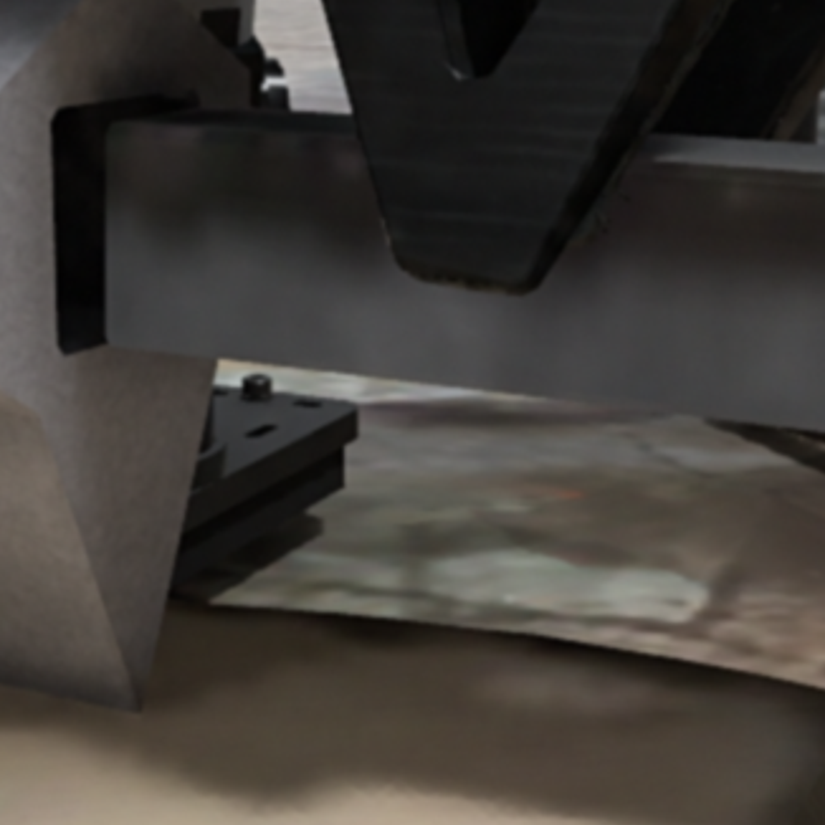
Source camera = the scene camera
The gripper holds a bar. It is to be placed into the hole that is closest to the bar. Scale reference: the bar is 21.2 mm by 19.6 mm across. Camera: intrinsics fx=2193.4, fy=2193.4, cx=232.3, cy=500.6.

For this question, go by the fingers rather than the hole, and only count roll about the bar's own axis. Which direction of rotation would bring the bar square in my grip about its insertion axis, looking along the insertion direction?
Clockwise
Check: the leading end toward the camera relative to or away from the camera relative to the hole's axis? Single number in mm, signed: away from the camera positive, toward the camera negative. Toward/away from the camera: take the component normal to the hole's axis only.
+2.7
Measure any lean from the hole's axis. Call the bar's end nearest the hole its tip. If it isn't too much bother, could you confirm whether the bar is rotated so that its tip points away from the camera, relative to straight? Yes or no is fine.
No
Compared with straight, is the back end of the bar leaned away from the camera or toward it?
Away from the camera
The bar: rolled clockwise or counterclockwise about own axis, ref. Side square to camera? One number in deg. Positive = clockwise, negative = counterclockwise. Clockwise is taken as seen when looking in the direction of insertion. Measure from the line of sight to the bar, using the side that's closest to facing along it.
-10
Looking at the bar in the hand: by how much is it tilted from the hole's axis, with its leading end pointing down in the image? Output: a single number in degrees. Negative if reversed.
0
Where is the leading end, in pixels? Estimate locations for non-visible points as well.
x=163, y=222
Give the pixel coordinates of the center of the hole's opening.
x=131, y=218
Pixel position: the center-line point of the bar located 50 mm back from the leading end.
x=705, y=271
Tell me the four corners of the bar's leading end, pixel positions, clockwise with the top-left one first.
x=105, y=123, x=218, y=104, x=215, y=309, x=105, y=348
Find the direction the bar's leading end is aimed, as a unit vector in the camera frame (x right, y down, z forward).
[-0.89, -0.13, 0.43]
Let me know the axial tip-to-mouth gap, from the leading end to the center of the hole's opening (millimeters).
1.7 mm
